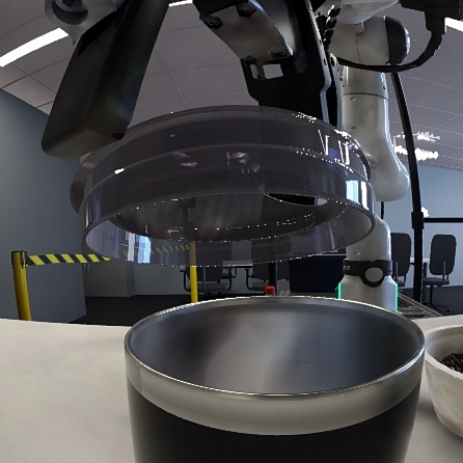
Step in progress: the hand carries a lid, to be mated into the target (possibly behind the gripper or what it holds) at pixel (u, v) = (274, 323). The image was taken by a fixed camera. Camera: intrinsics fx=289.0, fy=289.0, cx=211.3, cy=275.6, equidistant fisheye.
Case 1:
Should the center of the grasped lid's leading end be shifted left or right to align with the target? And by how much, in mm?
Right, 12 mm
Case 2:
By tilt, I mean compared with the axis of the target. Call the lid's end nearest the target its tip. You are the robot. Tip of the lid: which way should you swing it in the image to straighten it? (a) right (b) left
b
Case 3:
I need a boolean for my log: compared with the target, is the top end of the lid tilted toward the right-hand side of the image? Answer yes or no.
no
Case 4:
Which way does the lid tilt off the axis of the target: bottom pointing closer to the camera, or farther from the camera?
Closer
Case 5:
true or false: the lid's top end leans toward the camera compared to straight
false
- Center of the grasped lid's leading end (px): [229, 248]
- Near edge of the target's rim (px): [293, 394]
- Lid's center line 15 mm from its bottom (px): [226, 194]
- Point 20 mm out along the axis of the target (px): [274, 248]
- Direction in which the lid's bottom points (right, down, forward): [0.04, 0.99, -0.10]
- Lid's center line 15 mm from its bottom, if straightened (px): [227, 190]
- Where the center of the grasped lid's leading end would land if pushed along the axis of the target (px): [231, 325]
